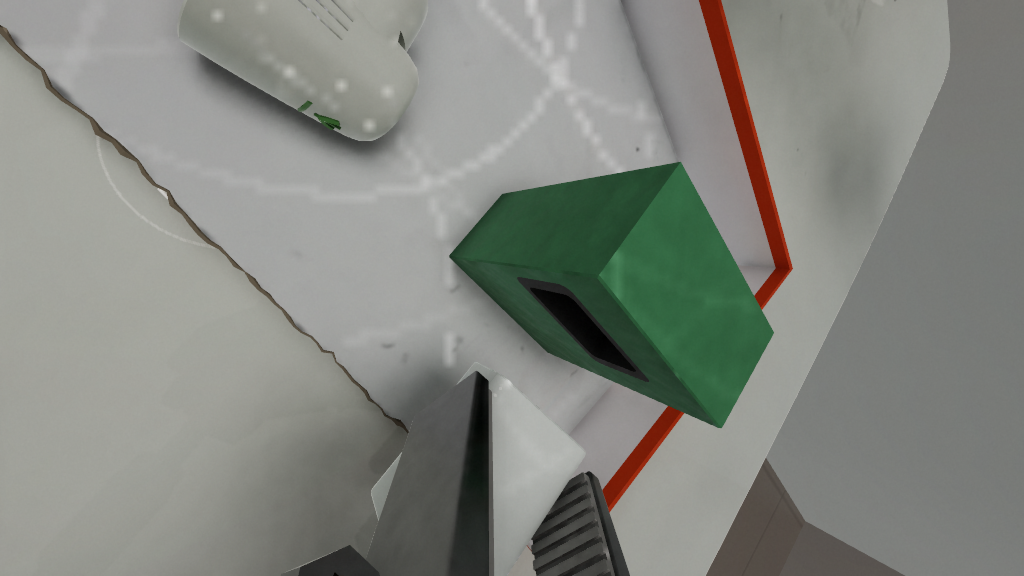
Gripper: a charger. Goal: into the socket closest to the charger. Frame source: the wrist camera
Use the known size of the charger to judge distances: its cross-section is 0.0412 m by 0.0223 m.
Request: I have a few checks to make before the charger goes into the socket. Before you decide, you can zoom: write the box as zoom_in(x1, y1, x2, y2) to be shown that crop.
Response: zoom_in(420, 260, 660, 500)
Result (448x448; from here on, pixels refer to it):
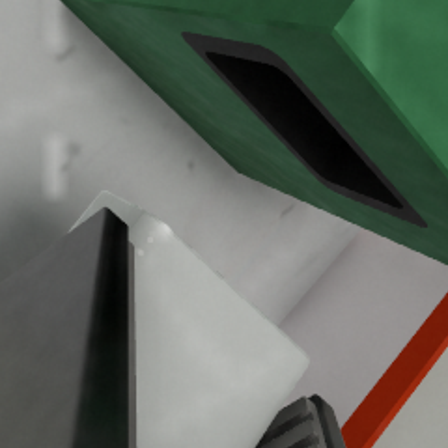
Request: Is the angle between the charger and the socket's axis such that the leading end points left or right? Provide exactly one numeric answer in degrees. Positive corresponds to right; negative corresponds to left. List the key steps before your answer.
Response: Leading end at (207, 271)
10 mm back along its center line: (170, 321)
If it were straight, that would be at (171, 322)
The difference has a component of 1.1 px left
At about 6.21 px/mm, that's 1.1 / 6.21 = 0.2 mm
Its tail end leans asin(0.2 / 10) = 1° that way, so its leading end points right
=> 1
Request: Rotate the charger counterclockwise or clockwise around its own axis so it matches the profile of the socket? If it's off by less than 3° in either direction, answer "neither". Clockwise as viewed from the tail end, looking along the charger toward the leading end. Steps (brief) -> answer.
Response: Across its leading end, its midline runs from (125, 197) to (280, 338)
Matched to the socket, that would run from (131, 200) to (272, 333)
So it's rolled about 6° counterclockwise
=> Clockwise
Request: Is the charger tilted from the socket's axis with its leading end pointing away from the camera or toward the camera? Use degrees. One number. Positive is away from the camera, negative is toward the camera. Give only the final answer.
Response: 3
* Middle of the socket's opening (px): (304, 130)
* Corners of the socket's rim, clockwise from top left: (199, 49), (280, 66), (409, 212), (322, 178)
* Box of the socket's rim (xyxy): [199, 49, 409, 212]
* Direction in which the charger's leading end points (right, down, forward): [0.61, -0.74, 0.29]
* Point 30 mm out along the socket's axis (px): (207, 269)
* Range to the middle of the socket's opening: 13.6 cm
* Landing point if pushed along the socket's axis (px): (306, 129)
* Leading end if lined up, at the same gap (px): (205, 271)
